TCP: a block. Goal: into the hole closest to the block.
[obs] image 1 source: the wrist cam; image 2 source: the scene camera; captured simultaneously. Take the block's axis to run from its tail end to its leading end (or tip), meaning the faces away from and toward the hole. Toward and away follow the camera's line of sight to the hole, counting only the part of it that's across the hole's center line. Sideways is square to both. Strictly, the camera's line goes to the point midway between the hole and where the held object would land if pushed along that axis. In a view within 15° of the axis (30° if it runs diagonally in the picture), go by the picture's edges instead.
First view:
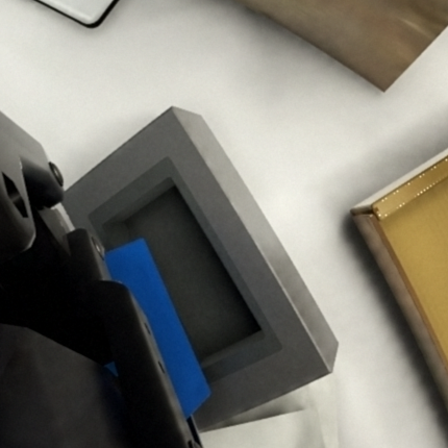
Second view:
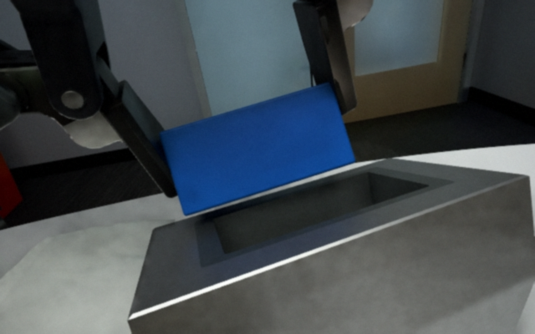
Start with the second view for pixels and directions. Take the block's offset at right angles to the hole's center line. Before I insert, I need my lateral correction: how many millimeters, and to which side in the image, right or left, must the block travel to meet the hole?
13 mm, right
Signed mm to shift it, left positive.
-13 mm
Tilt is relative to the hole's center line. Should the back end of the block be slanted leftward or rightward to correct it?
It should be slanted rightward.
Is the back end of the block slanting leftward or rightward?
It slants leftward.
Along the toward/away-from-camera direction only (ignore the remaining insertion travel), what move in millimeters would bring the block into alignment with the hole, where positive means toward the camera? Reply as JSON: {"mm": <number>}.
{"mm": 15}
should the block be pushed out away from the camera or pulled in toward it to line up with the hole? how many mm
pulled in toward the camera, 15 mm
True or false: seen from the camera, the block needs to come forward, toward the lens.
True
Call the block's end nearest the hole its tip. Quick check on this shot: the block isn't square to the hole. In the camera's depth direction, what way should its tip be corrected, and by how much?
Away from the camera, 10°
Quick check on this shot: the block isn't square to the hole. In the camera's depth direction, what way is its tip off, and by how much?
Toward the camera, 10°
